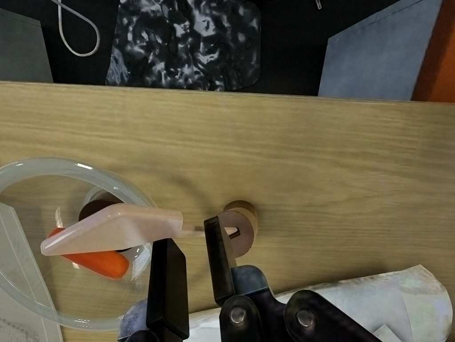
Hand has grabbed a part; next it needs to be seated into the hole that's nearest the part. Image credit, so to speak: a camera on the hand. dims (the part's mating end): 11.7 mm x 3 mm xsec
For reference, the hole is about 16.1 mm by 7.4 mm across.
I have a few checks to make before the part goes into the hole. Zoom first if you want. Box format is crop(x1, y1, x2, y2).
crop(180, 190, 280, 290)
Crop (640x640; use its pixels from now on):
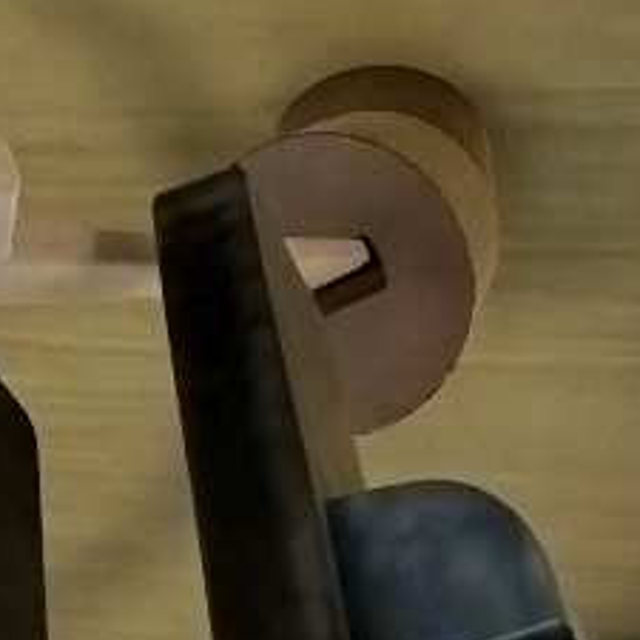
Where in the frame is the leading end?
x=329, y=268
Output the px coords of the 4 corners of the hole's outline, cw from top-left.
x=256, y=281, x=367, y=232, x=391, y=286, x=279, y=336
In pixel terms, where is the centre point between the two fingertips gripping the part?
x=87, y=310
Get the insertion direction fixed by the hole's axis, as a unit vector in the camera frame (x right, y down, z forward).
[0.20, 0.09, 0.98]
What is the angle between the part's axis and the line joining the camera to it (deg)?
13 degrees
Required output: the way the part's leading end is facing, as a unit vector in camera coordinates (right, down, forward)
[0.24, 0.25, 0.94]
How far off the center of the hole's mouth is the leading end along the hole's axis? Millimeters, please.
Hard to tell when looking along the axis: probably 0 to 7 mm. A look from the side would help.
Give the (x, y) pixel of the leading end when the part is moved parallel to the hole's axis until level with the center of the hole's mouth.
x=334, y=263
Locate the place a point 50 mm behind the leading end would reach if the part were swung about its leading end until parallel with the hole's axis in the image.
x=234, y=355
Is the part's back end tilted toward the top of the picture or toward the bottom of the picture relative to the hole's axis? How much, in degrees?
Up, 9 degrees
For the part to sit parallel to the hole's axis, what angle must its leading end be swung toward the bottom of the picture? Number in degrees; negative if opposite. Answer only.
-9
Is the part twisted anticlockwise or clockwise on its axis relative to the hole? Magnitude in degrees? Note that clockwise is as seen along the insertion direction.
Anticlockwise, 2 degrees
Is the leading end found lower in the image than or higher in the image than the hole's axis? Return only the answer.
Higher
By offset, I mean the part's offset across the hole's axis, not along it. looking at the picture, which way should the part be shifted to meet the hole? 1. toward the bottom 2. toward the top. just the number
1
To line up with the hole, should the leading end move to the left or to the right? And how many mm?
Left, 1.5 mm
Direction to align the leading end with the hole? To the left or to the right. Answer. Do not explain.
Left
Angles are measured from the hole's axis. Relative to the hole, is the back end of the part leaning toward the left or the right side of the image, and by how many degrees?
Toward the left side, 3 degrees
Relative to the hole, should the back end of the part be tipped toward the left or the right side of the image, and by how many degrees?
Toward the right side, 3 degrees
